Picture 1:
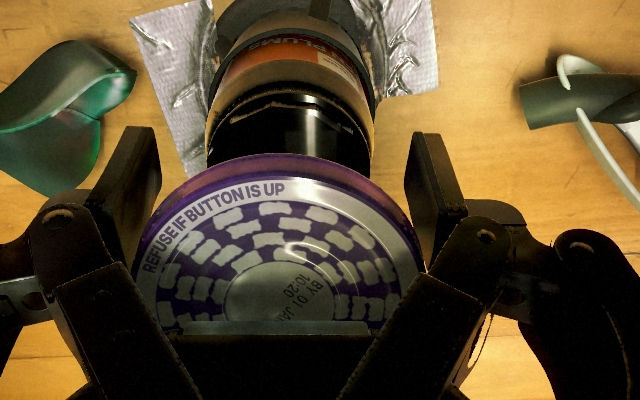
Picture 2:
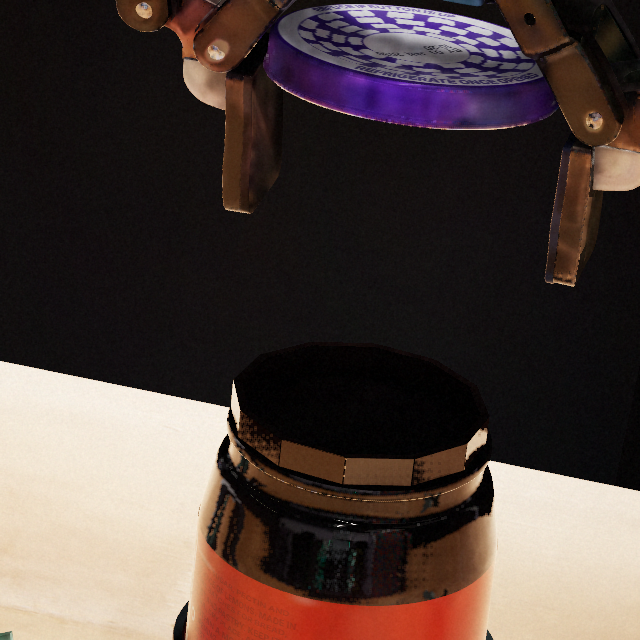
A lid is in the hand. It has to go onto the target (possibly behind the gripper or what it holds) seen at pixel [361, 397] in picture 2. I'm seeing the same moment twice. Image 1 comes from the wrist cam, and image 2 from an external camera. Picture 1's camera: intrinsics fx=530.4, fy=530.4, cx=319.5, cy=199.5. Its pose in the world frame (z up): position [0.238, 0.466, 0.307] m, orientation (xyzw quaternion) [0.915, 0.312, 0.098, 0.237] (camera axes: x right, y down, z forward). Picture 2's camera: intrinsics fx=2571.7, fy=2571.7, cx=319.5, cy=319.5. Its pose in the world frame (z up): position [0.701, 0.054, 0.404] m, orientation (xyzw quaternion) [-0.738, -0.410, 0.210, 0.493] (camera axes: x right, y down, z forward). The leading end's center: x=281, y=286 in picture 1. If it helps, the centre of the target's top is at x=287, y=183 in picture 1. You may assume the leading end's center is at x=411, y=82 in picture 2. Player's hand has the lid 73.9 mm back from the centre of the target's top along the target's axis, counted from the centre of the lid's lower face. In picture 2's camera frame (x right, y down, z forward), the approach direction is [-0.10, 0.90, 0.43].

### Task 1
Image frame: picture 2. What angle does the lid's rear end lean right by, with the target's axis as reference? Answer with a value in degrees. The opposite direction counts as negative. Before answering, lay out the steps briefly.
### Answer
Leading end at x=411, y=82
10 mm back along its center line: x=417, y=39
If it were straight, that would be at x=416, y=40
The difference has a component of 0.8 px right
At about 4.51 px/mm, that's 0.8 / 4.51 = 0.2 mm
Its rear end leans asin(0.2 / 10) = 1° that way, so its leading end points left
=> 1

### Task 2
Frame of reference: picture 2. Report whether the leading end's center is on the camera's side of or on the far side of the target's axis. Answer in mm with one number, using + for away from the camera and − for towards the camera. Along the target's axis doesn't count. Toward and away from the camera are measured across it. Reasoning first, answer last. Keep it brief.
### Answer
Picture 2: leading end at x=411, y=82, target at x=361, y=397
Picture 1: leading end at x=281, y=286, target at x=287, y=183
Let g be the gap along the axis, d the offset away from picture 2's camera, and s the offset to the right in picture 2
s ≈ 3.2 mm
In picture 2 it looks 71.1 mm out along the axis: 0.89 g + 0.45 d = 71.1
In picture 1 it looks 24.2 mm out along the axis: 0.47 g - 0.85 d - 0.25 s = 24.2
Solving: g = 74.1 mm, d = 11.5 mm
=> 11.5

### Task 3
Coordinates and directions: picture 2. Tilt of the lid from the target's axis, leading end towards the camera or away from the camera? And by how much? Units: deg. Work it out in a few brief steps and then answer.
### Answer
If it were straight, the lid would be seen about 70° from end-on
It's seen about 74° from end-on
Its rear end leans 74 - 70 = 4° away from the camera, so its leading end points towards the camera
=> towards, 4°

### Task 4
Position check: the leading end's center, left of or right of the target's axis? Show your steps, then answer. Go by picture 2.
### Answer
Leading end at x=411, y=82, target at x=361, y=397
Gap along the axis ≈ 73.9 mm
Pushed straight on, it lands at x=377, y=377
Its miss has a component of 13.5 px right
Scale that way ≈ 4.28 px/mm
Offset = 13.5 / 4.28 = 3.2 mm
=> right
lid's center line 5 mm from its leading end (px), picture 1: x=280, y=299
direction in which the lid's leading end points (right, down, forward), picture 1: [-0.03, -0.43, 0.90]
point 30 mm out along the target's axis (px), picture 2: x=374, y=280
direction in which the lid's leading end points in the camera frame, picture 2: [-0.12, 0.92, 0.37]
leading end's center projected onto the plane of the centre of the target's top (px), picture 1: x=288, y=153

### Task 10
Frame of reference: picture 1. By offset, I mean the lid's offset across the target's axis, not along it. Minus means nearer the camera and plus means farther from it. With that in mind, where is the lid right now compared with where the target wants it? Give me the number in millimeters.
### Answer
-11.8 mm

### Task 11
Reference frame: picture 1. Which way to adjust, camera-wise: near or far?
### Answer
Far.
